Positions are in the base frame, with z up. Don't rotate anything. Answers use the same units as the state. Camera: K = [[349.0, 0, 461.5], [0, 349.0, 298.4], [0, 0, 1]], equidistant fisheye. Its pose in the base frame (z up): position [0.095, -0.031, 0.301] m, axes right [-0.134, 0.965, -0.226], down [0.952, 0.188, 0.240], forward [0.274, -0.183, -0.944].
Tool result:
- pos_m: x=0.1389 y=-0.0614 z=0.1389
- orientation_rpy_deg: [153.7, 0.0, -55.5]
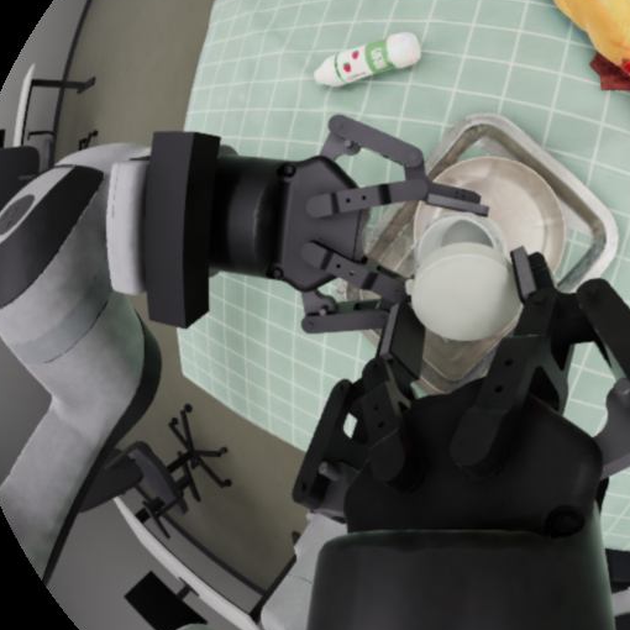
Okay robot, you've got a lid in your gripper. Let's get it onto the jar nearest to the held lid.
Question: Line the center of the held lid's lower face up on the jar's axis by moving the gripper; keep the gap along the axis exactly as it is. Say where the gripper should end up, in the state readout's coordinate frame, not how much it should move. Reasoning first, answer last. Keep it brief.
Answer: Now at x=0.1389 y=-0.0614 z=0.1389
Move by x=-0.0125 y=-0.0081 z=0.0000
x: 0.1389 - 0.0125 = 0.1264
y: -0.0614 - 0.0081 = -0.0695
z: 0.1389 + 0.0000 = 0.1389
Answer: x=0.1264 y=-0.0695 z=0.1389
